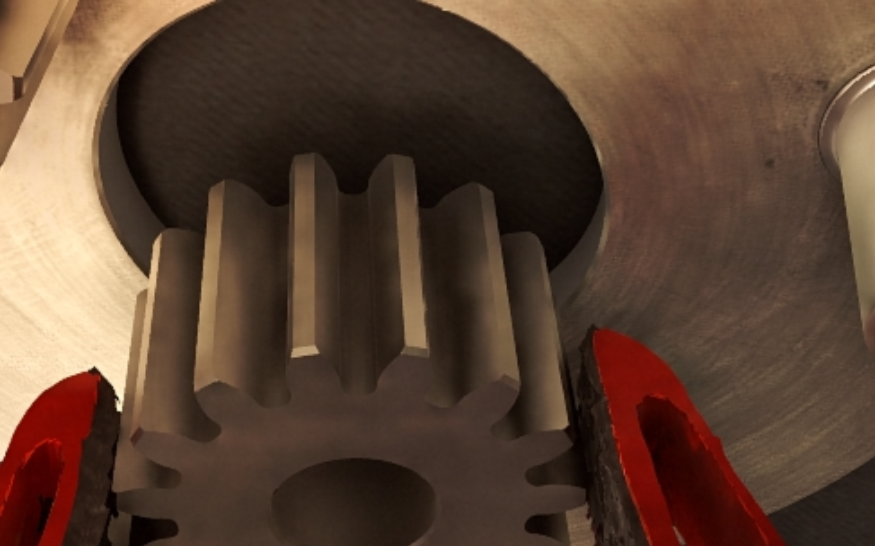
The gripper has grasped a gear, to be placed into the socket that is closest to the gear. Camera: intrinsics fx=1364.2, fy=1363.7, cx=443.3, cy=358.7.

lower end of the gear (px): (348, 314)
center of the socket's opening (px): (349, 207)
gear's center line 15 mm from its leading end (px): (351, 424)
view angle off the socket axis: 44°
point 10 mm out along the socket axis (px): (335, 278)
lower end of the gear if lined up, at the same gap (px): (341, 246)
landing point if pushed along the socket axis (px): (356, 275)
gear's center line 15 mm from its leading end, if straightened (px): (326, 430)
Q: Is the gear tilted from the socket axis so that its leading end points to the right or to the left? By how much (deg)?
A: 9° left
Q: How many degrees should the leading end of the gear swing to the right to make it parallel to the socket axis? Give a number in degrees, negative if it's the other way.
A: 9
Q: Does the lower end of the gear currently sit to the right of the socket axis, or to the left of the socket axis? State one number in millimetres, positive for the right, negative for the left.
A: 2.0
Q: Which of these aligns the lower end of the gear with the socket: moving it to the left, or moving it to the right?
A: left
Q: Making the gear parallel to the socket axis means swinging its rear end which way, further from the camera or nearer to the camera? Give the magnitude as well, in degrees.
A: 5° further
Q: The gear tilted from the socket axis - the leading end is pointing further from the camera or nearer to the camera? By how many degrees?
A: 5° further
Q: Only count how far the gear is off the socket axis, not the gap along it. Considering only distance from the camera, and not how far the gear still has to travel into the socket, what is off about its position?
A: It is too far from the camera
